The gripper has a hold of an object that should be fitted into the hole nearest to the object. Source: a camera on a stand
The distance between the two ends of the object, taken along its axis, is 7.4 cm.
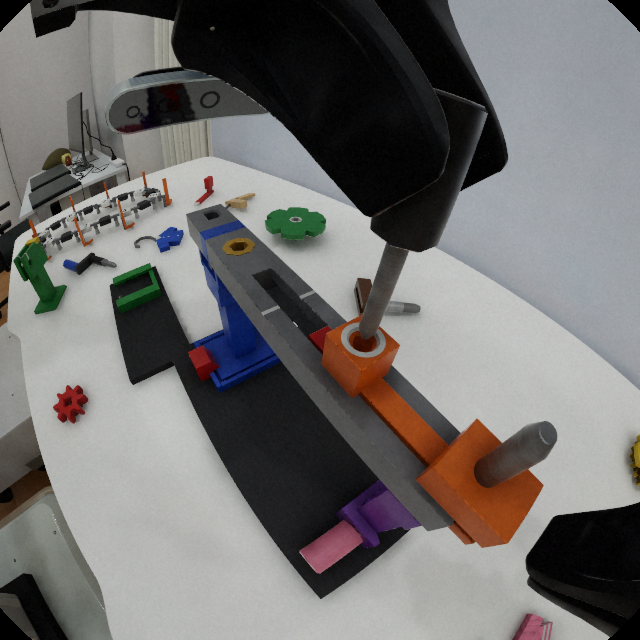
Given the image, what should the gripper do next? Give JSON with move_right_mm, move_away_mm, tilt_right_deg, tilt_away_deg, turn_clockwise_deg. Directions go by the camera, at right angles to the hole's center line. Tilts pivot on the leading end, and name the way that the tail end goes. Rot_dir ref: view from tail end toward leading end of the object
{"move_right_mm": -0.1, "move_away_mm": -0.1, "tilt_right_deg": -3, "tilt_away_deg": 2, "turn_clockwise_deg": 0}
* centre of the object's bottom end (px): (364, 337)
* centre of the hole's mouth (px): (363, 339)
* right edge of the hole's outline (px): (378, 343)
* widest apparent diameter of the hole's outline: 31 px
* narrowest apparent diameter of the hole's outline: 23 px
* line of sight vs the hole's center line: 42 degrees
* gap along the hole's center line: 1 mm
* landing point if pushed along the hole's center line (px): (363, 339)
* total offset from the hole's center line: 0 mm
